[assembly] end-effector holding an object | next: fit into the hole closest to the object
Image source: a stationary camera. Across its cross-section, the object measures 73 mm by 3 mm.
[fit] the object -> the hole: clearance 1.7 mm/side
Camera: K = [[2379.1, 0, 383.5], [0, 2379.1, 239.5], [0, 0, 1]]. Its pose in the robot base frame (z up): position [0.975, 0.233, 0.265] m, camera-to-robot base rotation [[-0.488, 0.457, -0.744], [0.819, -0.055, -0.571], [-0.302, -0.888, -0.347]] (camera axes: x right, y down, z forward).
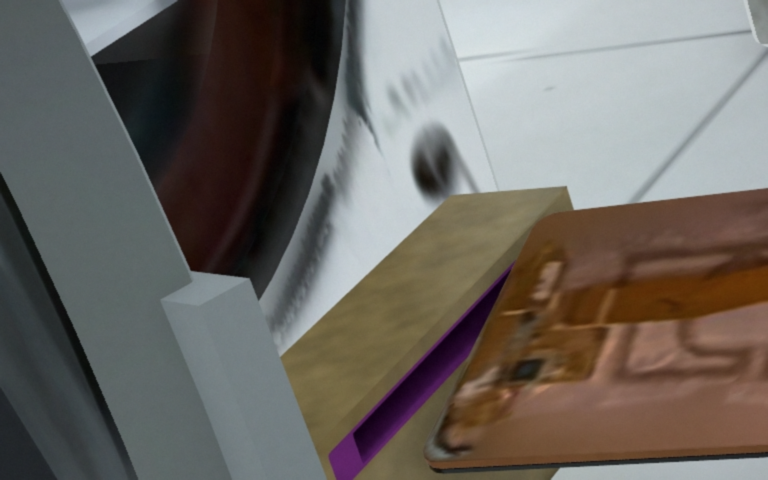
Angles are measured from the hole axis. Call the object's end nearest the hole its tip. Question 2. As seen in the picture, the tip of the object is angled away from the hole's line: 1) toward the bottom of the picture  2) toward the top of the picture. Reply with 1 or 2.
1

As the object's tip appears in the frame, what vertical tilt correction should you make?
Tip tilted up

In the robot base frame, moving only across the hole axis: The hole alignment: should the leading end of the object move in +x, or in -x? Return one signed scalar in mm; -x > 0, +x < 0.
1

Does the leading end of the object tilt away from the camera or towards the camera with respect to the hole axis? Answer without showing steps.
Towards

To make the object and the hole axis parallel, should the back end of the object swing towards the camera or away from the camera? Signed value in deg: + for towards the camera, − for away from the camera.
3

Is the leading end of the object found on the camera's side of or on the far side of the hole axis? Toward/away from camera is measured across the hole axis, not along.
Camera's side

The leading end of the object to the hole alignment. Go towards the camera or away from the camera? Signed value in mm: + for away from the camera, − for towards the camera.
2

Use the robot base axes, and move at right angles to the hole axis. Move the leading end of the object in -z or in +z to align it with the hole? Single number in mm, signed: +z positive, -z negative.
-2

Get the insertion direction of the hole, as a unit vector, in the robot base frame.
[0.00, -1.00, 0.00]

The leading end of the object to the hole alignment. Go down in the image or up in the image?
Down

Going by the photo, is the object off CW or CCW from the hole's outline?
It's off 12° CCW.

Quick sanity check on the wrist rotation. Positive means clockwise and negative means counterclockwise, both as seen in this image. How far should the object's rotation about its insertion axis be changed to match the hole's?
12°

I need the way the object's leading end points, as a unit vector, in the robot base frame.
[0.07, -1.00, -0.01]

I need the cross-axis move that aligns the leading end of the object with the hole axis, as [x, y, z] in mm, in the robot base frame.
[-0.9, 0.0, -2.5]

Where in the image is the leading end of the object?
[482, 337]

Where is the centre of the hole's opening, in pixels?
[454, 347]

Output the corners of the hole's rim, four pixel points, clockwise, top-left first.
[535, 243], [544, 270], [363, 464], [352, 434]

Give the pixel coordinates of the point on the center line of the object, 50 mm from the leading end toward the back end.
[720, 317]

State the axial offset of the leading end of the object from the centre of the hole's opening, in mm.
8 mm

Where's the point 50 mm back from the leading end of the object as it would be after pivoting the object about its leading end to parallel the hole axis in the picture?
[714, 328]

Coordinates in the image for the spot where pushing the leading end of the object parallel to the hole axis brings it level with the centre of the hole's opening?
[448, 338]
